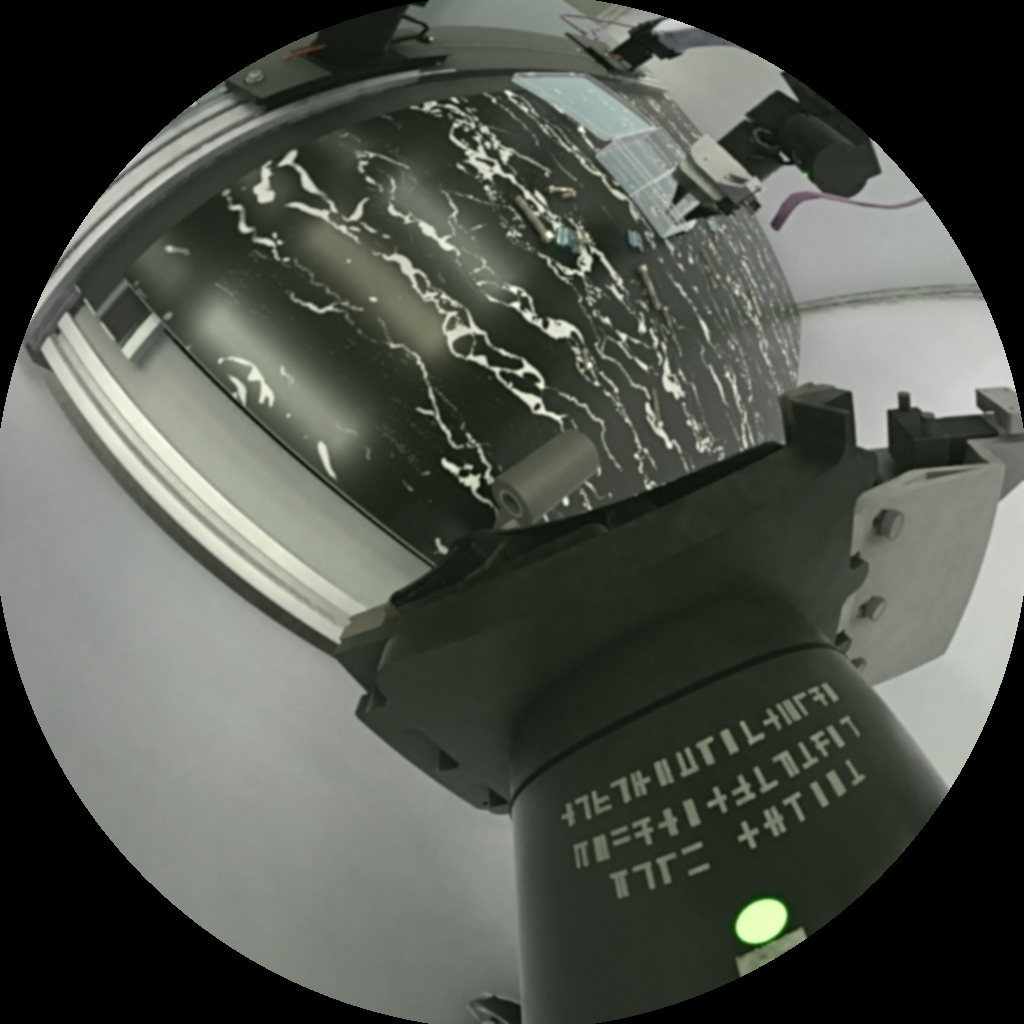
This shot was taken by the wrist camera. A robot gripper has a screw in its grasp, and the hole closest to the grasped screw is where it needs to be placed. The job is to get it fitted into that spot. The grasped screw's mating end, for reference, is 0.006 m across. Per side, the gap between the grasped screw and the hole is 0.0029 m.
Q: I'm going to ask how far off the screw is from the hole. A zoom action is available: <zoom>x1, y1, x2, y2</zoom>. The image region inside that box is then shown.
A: <zoom>460, 470, 560, 570</zoom>
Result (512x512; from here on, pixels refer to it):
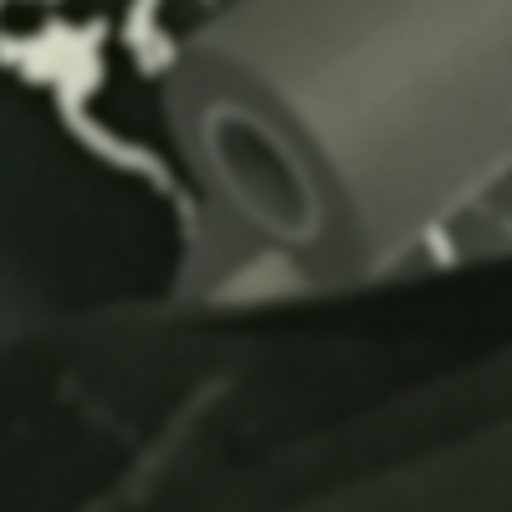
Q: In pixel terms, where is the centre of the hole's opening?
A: (260, 173)
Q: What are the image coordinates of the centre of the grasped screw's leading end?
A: (291, 275)
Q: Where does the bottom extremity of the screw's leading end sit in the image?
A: (313, 303)
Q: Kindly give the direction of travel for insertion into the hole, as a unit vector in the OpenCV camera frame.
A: [0.73, -0.56, 0.40]
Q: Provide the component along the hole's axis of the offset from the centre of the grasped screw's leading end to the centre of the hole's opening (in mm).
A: 2.8
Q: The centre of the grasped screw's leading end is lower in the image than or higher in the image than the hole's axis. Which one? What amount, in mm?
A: 8.4 mm lower
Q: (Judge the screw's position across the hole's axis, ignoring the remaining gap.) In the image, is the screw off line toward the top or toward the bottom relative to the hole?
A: Toward the bottom
